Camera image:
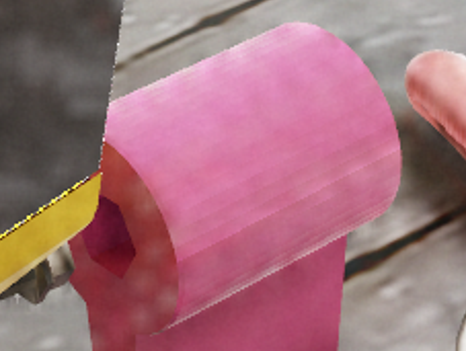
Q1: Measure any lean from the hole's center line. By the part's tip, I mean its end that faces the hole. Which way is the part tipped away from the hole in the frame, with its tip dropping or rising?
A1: dropping
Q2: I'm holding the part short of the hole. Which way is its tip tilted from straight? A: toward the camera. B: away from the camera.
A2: B
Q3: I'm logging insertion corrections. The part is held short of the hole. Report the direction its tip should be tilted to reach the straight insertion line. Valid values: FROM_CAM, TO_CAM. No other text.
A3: TO_CAM
